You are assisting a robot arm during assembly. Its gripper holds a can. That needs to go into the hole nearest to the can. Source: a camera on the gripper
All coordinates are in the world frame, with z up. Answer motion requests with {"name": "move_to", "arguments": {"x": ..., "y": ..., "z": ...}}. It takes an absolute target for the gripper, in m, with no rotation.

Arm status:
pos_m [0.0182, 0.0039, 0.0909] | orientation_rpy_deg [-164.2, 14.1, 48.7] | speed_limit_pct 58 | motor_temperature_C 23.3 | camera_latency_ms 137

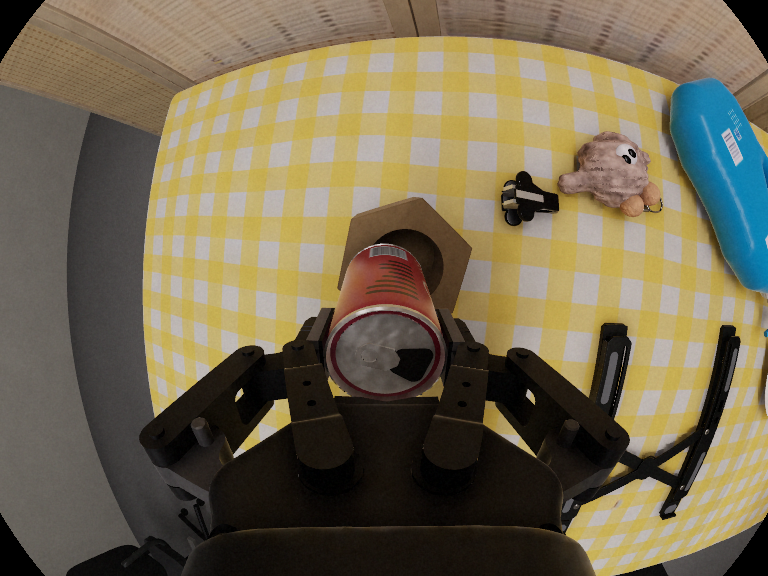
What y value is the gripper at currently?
0.0039 m

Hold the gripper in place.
{"name": "move_to", "arguments": {"x": 0.0182, "y": 0.0039, "z": 0.0909}}
